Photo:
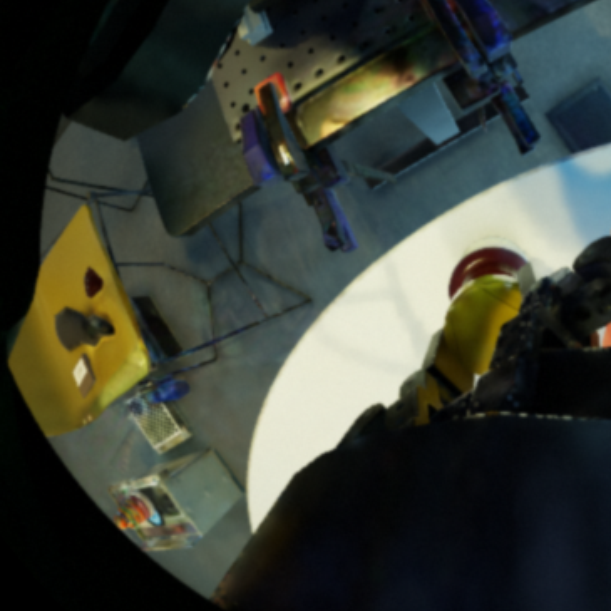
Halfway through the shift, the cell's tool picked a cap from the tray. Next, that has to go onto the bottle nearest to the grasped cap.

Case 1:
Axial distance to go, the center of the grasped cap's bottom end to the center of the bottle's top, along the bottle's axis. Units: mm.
Unclear when looking along the axis: about 12 to 34 mm. A side view would settle it.
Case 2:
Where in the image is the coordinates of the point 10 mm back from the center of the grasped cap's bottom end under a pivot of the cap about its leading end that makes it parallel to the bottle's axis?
(495, 326)
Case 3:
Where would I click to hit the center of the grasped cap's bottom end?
(495, 320)
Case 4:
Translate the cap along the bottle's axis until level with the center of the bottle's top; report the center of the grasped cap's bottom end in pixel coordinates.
(495, 303)
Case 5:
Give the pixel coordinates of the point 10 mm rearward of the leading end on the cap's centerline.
(496, 329)
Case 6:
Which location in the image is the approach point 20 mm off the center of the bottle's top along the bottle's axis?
(494, 313)
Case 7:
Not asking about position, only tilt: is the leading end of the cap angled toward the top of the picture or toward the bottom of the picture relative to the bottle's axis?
Up
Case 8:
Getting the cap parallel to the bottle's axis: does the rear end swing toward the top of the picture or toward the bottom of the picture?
Up
